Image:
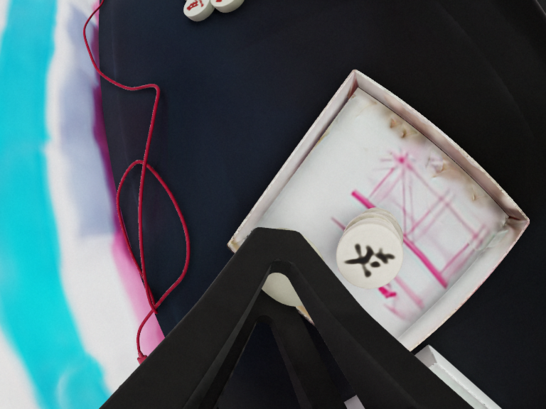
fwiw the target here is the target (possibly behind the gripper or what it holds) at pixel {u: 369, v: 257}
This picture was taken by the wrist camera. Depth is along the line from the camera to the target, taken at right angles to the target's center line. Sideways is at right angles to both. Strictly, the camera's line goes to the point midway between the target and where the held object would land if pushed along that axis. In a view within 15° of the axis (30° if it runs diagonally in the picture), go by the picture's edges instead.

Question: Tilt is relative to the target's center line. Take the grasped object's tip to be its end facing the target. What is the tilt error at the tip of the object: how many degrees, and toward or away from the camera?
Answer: 26.3° toward the camera

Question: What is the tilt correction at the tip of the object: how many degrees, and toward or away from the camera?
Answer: 26.3° away from the camera

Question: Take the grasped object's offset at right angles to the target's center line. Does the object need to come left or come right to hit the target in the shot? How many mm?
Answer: Right, 23.9 mm

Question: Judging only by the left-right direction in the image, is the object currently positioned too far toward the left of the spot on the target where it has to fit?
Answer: Yes

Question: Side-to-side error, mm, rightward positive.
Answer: -23.9 mm

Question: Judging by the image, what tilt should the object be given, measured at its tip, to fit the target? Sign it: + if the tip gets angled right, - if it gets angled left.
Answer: -7.2°

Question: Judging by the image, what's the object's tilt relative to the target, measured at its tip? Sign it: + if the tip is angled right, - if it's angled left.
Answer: 7.2°
